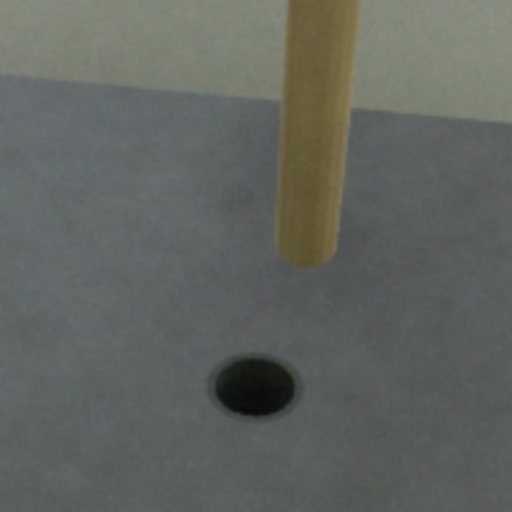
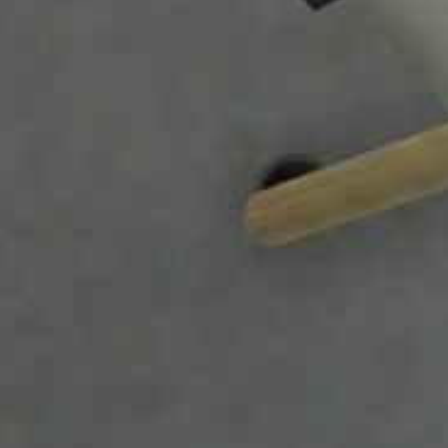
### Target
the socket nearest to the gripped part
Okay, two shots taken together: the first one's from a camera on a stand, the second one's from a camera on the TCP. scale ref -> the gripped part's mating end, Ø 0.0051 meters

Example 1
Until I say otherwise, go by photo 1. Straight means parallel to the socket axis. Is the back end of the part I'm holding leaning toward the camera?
Yes.
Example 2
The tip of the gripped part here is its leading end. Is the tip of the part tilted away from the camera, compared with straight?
Yes
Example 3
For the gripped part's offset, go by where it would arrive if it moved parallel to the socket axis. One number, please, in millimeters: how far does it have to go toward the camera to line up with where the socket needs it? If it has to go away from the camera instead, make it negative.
+6 mm
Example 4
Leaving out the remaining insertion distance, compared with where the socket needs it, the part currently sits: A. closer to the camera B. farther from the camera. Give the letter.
B
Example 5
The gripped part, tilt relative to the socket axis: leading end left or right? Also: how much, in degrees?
0.7° left
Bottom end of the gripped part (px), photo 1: (305, 247)
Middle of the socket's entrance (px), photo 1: (255, 387)
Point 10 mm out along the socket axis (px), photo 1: (257, 297)
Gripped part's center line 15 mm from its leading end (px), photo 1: (314, 128)
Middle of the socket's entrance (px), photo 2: (294, 195)
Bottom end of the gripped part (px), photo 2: (265, 219)
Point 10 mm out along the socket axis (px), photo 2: (342, 192)
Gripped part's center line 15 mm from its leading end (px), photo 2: (359, 186)
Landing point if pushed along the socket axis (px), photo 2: (220, 222)
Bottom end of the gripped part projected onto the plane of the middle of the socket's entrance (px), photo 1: (300, 333)
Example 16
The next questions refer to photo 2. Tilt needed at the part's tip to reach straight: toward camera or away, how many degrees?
Away, 8.1°
